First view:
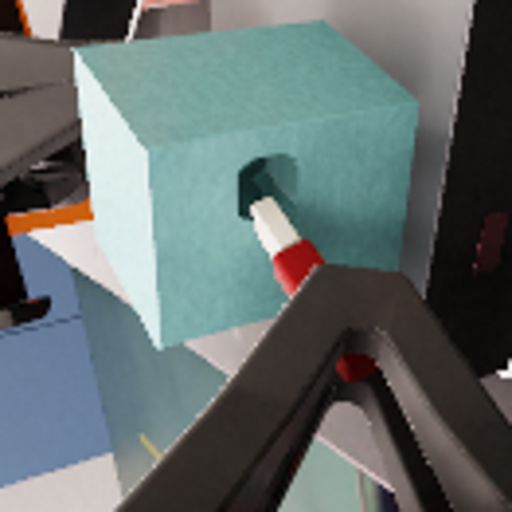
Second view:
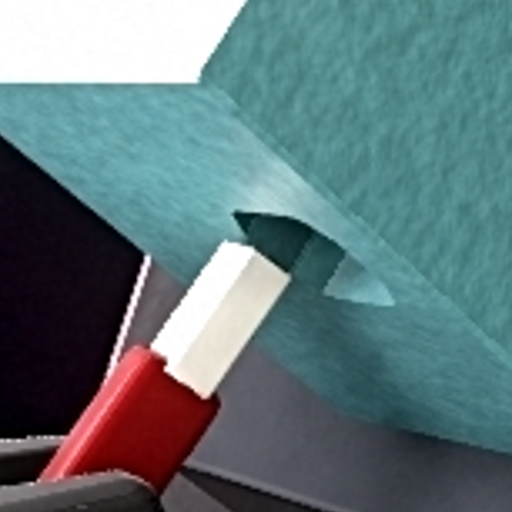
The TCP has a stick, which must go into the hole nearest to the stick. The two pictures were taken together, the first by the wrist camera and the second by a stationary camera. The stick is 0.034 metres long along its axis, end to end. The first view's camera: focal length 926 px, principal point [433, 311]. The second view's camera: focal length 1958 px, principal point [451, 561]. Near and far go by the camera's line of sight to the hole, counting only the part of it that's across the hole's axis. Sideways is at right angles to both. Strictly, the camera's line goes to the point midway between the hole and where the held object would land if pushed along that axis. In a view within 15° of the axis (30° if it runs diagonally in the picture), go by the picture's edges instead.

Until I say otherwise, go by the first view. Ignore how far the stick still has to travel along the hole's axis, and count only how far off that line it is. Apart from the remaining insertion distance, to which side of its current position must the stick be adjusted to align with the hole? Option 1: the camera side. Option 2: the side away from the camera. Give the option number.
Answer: 1

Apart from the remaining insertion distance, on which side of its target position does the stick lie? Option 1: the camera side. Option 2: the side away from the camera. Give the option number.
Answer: 2

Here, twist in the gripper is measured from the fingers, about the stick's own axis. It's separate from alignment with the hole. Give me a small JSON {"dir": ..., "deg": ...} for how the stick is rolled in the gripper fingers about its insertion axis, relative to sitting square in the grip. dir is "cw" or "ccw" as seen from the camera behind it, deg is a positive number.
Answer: {"dir": "ccw", "deg": 13.7}

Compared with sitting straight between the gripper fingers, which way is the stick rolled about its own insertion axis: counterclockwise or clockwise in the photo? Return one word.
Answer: counterclockwise

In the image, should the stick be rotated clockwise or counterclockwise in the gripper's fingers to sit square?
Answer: clockwise

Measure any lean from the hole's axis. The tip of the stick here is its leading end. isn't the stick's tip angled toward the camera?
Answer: yes

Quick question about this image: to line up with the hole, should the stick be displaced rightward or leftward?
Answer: It should be displaced rightward.

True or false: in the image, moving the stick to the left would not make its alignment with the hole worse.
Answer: False
